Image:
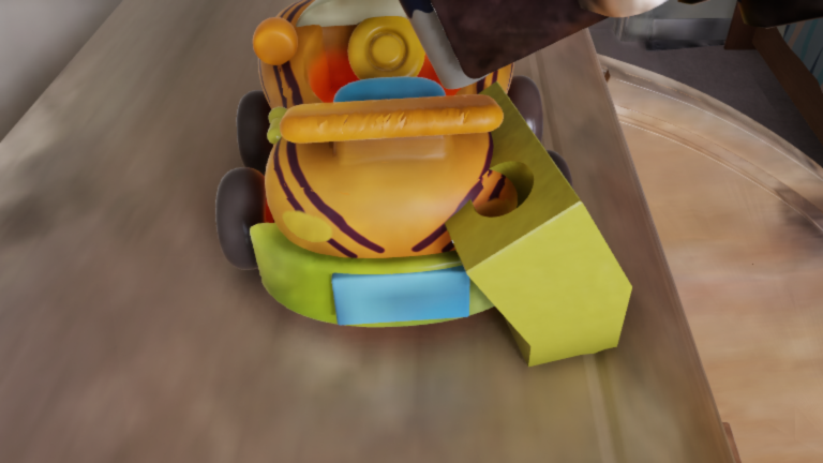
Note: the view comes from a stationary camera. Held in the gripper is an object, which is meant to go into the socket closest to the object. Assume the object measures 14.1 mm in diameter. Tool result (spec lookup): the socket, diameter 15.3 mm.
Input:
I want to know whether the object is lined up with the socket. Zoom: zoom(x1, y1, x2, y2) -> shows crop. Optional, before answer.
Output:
zoom(330, 30, 640, 340)
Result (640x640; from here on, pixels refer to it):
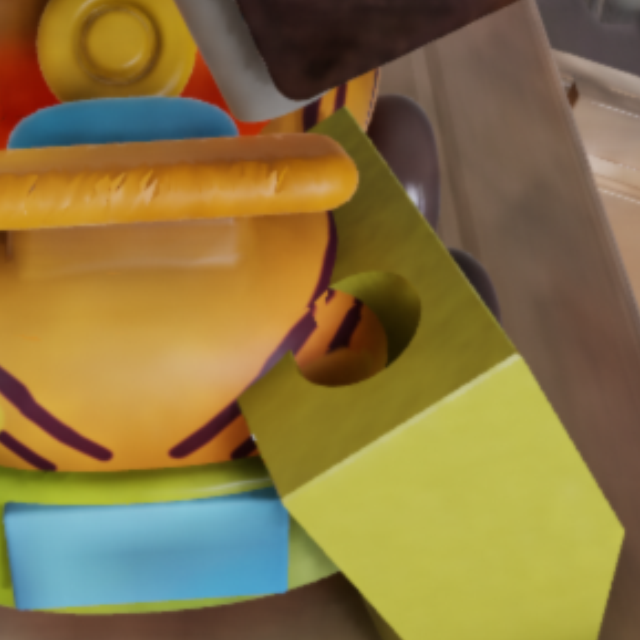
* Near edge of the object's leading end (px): [320, 113]
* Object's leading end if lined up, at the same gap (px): [251, 183]

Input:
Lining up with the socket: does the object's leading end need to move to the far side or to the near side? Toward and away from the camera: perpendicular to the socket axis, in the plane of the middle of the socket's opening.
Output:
Near side
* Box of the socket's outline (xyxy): [290, 271, 420, 386]
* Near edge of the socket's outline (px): [381, 371]
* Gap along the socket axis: 23.6 mm
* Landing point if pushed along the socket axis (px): [398, 245]
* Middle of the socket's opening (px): [354, 327]
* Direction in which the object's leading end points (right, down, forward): [0.46, 0.76, 0.45]
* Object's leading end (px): [303, 95]

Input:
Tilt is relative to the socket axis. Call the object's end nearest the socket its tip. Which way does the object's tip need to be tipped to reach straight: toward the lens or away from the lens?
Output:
Away from the lens, by 16°.

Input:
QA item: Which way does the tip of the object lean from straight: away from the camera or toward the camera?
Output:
The tip leans 16° toward the camera.
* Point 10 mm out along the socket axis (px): [313, 270]
